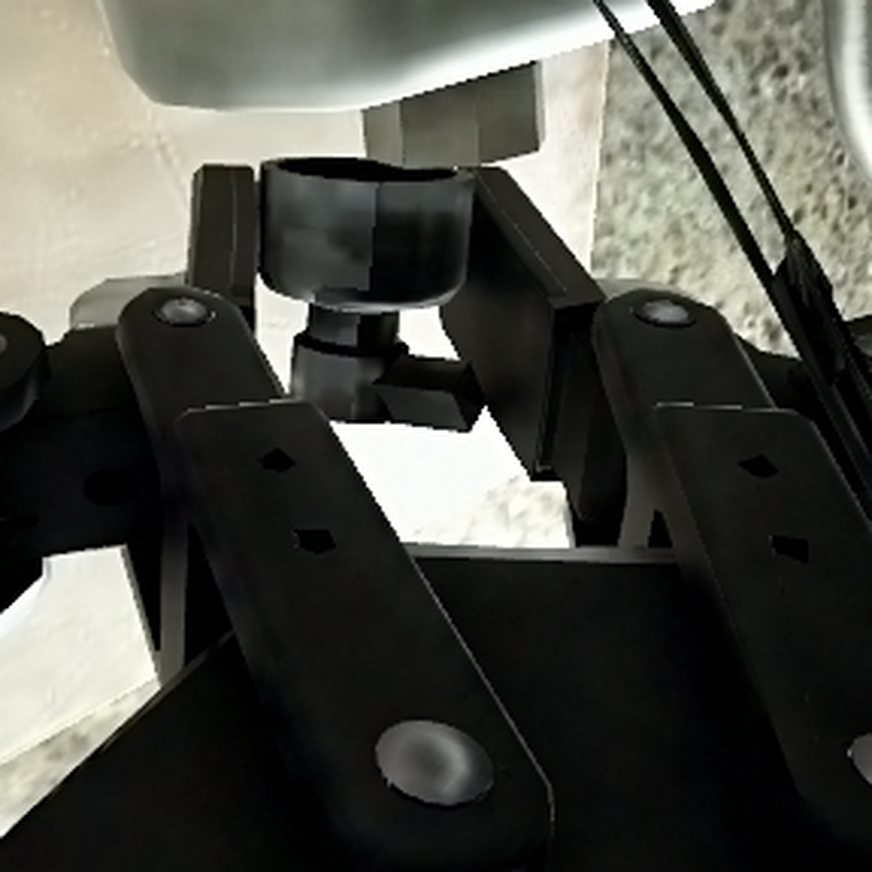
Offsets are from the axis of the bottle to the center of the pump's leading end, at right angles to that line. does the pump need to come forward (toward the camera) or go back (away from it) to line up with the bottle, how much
forward, 10 mm

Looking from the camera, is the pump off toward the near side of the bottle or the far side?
Far side

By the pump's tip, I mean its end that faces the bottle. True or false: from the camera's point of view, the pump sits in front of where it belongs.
False

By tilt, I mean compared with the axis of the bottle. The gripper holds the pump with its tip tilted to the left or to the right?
The tip is tilted to the right.

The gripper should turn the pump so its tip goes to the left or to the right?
So the tip goes to the left.

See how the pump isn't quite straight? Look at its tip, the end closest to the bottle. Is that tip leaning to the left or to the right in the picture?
Right

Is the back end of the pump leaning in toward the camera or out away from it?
toward

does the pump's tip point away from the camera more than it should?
yes

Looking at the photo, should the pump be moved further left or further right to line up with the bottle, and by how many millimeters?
Further right, 10 mm
